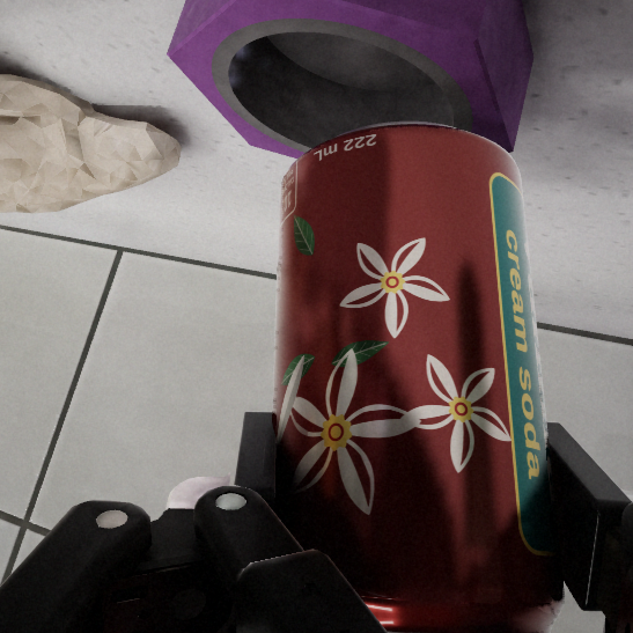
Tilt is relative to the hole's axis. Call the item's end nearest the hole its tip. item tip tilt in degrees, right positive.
-14
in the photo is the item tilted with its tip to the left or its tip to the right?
left
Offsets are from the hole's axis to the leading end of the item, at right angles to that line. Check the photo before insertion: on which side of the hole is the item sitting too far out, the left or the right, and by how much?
The right, 18.7 mm
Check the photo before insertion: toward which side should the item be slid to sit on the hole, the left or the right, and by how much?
The left, 18.7 mm
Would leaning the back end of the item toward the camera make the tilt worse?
Yes
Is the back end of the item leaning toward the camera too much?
Yes
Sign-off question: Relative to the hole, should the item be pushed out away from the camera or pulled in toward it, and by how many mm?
Out away from the camera, 3.0 mm
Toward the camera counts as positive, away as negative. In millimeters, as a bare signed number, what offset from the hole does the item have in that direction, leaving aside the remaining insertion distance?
3.0
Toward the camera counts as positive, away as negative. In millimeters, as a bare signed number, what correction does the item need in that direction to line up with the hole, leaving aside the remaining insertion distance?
-3.0
